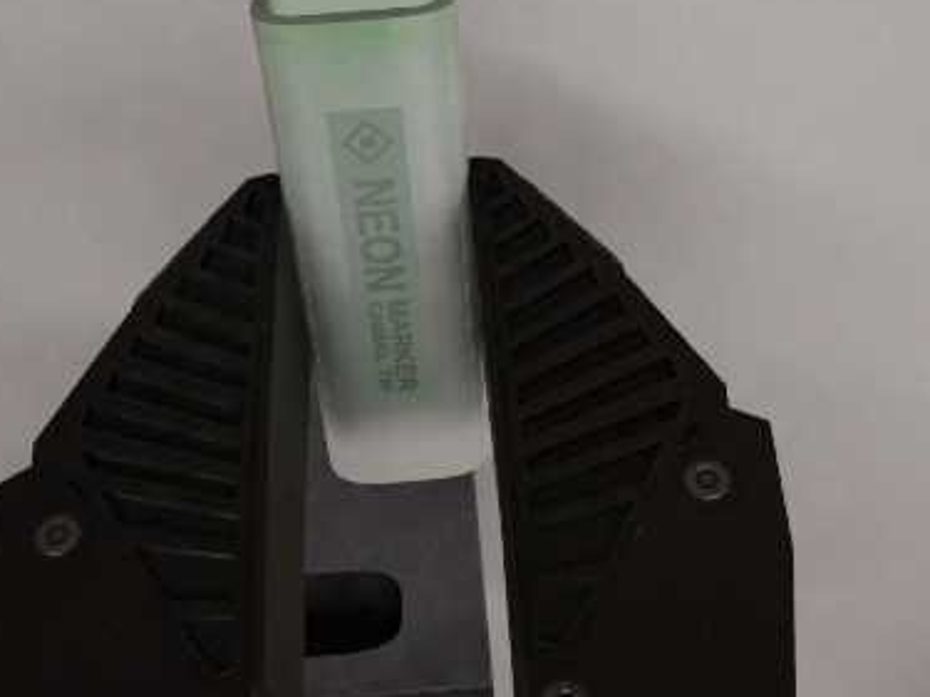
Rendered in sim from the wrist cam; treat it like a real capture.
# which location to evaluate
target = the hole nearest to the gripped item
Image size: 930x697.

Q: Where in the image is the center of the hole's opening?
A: (322, 613)

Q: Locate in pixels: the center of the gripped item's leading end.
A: (410, 453)

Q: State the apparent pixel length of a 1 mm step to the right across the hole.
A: 6.3

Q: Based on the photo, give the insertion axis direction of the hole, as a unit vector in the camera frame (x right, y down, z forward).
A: [0.04, 0.80, 0.59]

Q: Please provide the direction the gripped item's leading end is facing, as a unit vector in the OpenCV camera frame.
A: [0.06, 0.80, 0.60]

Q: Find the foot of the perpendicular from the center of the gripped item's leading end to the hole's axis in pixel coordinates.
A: (299, 486)

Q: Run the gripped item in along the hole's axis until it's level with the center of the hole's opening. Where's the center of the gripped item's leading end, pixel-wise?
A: (423, 579)

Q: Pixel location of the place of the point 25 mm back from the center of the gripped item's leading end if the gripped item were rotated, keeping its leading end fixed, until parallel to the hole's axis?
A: (397, 325)

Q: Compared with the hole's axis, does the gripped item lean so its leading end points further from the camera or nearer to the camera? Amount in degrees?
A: 0.1° further

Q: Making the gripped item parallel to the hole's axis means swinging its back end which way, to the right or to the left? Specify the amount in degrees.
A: 0.8° right

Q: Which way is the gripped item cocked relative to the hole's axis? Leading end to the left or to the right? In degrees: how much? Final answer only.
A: 0.8° right

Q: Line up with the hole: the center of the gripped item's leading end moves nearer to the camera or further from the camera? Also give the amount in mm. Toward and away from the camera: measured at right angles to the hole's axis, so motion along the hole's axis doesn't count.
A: 3 mm nearer
